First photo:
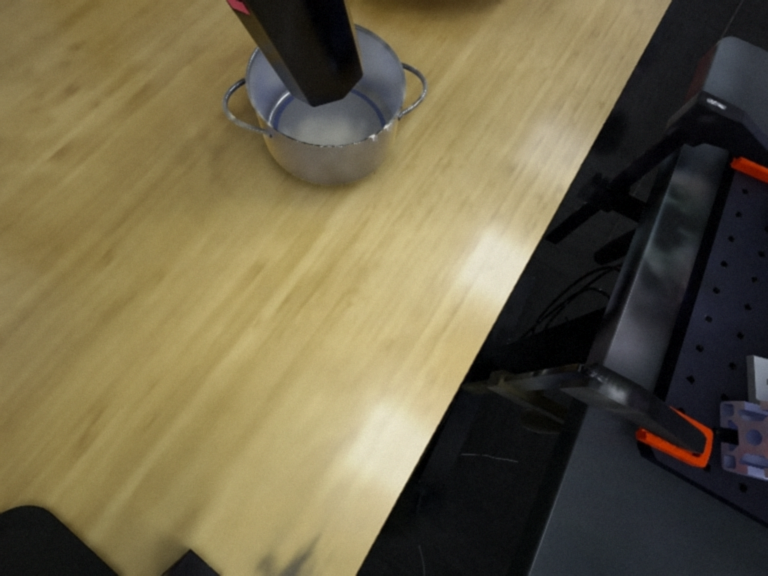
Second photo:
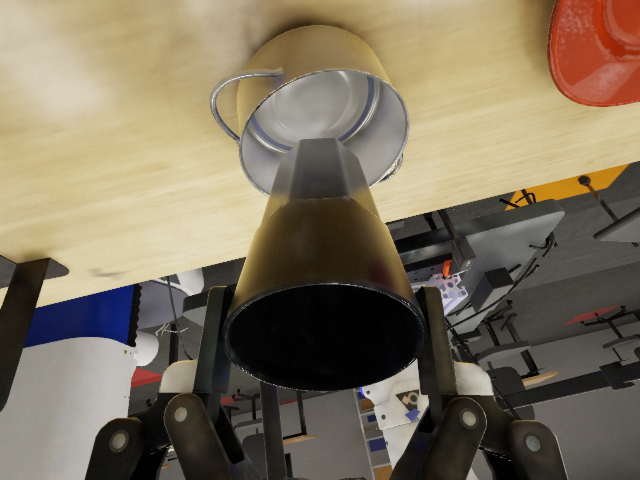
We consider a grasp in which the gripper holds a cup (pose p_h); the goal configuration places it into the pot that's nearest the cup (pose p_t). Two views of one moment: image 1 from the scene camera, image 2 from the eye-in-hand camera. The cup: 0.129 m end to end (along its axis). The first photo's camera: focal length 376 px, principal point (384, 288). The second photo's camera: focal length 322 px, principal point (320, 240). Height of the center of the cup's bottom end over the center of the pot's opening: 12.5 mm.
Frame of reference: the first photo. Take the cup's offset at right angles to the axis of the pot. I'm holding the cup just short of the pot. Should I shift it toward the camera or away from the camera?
I should shift it away from the camera.
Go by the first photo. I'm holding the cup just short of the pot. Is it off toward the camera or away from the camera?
It's off toward the camera.
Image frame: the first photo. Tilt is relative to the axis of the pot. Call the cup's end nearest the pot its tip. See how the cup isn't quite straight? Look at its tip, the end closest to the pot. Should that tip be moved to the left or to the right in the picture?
Left
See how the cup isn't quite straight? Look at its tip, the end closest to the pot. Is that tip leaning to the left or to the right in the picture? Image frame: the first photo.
Right
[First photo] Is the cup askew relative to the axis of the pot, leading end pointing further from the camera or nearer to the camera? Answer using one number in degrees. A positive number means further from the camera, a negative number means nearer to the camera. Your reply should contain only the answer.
-5
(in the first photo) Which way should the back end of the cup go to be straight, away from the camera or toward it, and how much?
Toward the camera, 5 degrees.
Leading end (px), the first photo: (326, 75)
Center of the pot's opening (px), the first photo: (327, 78)
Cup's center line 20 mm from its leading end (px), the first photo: (315, 49)
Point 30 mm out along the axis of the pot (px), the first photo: (325, 41)
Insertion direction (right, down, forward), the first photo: [-0.09, 0.28, 0.96]
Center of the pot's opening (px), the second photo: (326, 152)
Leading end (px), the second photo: (319, 174)
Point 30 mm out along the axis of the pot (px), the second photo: (336, 185)
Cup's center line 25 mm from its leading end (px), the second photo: (320, 194)
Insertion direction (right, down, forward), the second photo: [-0.20, -0.83, 0.52]
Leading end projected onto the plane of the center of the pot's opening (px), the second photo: (316, 161)
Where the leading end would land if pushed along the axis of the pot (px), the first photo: (327, 89)
